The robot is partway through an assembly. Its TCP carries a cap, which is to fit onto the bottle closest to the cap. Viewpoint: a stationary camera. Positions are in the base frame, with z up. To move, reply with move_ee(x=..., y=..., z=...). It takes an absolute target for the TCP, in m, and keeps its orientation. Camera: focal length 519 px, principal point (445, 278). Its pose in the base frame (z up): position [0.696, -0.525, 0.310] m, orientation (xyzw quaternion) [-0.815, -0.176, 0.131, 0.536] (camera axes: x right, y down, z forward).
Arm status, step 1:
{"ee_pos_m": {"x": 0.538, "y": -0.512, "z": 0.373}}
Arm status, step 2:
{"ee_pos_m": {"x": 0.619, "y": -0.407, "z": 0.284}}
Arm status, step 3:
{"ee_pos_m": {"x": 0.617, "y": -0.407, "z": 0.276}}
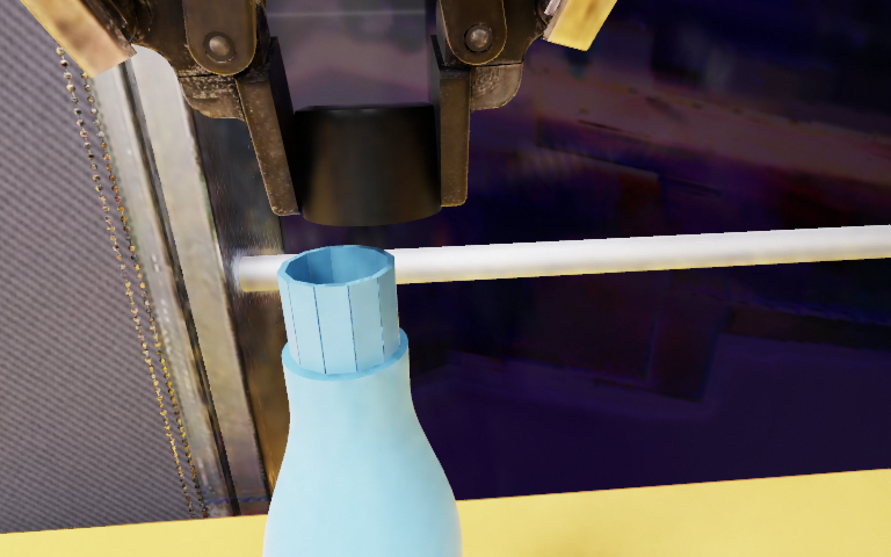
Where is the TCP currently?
{"x": 0.617, "y": -0.407, "z": 0.276}

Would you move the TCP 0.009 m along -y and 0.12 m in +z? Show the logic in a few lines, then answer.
Now at {"x": 0.617, "y": -0.407, "z": 0.276}
Move by {"x": 0.000, "y": -0.009, "z": 0.120}
x: 0.617 + 0.000 = 0.617
y: -0.407 - 0.009 = -0.416
z: 0.276 + 0.120 = 0.396
So: move_ee(x=0.617, y=-0.416, z=0.396)
